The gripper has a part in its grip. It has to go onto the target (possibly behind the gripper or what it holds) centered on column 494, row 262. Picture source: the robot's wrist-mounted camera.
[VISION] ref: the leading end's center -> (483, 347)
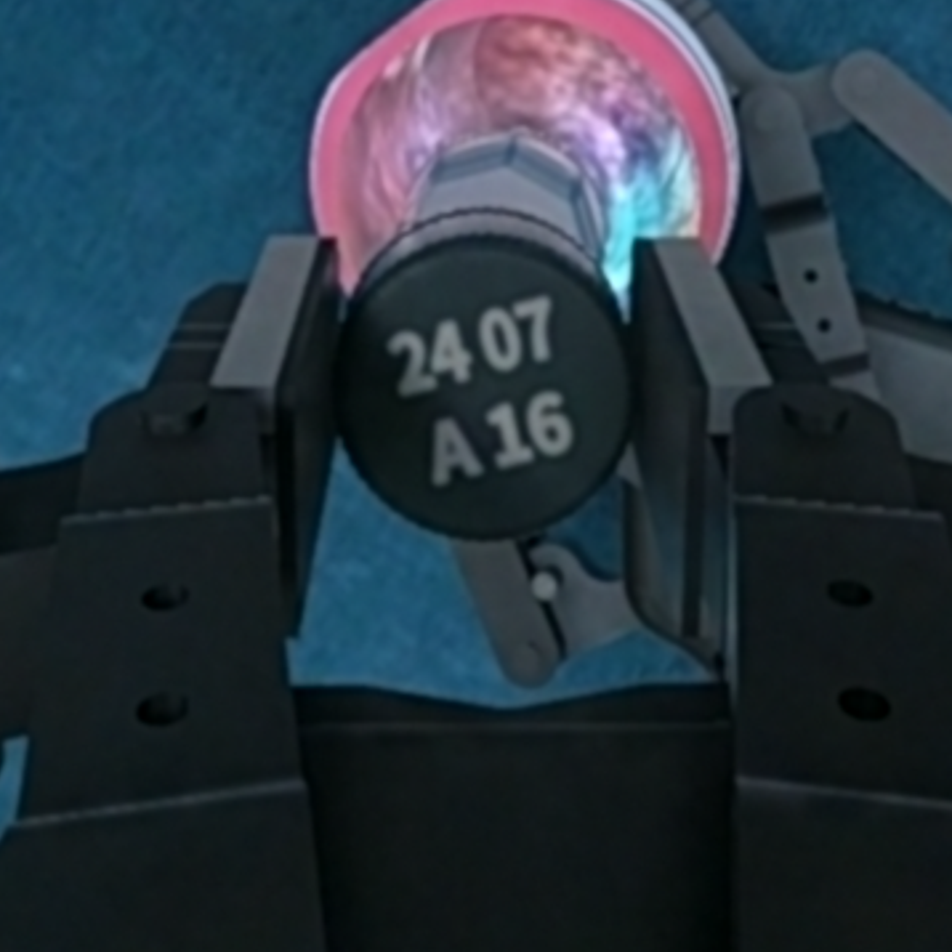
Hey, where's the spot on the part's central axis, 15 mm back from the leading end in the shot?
(485, 382)

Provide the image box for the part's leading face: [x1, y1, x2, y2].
[339, 203, 626, 491]

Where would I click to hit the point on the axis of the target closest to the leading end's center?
(483, 297)

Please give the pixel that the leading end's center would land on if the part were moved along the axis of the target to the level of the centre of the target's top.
(493, 308)

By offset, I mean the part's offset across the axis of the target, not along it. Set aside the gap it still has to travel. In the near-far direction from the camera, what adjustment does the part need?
Move it nearer the camera.

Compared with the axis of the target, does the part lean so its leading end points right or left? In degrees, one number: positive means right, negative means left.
-4

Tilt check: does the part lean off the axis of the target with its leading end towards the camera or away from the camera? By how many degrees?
away, 6°

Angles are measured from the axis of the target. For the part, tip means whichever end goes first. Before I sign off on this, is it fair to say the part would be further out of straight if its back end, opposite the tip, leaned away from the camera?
No
